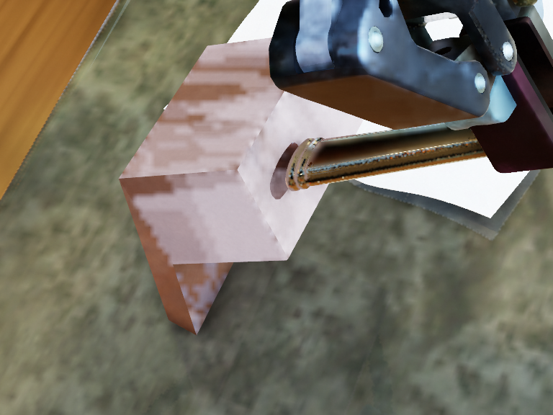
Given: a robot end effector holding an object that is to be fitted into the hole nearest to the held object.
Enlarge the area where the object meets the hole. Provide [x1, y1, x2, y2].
[213, 0, 553, 340]
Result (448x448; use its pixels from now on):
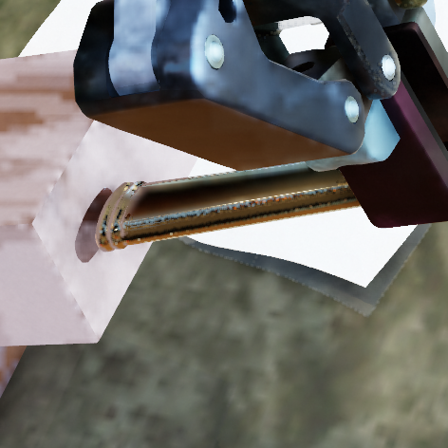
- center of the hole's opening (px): [95, 225]
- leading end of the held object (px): [108, 218]
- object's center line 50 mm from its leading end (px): [286, 191]
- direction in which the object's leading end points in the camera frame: [-0.79, 0.11, 0.60]
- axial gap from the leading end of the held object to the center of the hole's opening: 4 mm
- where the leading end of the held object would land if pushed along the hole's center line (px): [92, 219]
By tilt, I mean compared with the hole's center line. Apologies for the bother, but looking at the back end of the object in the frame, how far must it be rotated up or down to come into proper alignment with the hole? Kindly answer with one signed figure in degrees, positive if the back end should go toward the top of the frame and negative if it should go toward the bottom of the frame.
-4°
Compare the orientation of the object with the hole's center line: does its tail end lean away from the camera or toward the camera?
toward
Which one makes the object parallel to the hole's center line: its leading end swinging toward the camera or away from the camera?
toward
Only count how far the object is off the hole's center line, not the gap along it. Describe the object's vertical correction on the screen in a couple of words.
Move it down
